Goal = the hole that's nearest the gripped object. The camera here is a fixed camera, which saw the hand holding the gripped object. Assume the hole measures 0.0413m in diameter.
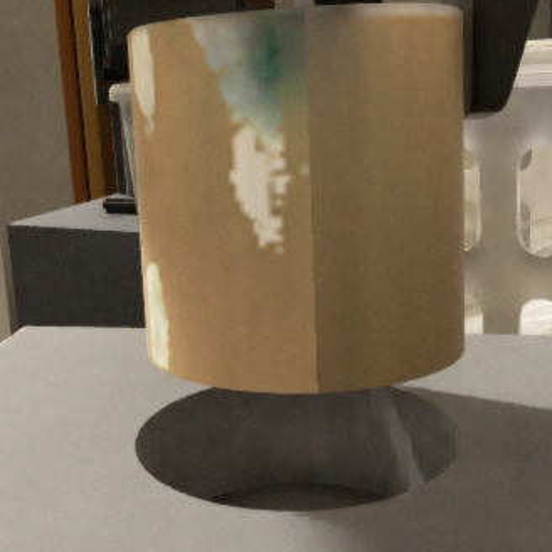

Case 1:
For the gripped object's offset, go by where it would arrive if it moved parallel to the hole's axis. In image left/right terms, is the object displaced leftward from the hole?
No
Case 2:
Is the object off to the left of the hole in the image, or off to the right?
It's off to the right.
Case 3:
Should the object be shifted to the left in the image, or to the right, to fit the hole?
It should be shifted to the left.
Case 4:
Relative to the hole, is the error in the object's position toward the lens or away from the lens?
Away from the lens
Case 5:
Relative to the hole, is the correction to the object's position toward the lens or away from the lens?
Toward the lens
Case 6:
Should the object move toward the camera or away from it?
toward
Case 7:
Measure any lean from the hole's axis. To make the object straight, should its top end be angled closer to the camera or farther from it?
It should be angled closer to the camera.
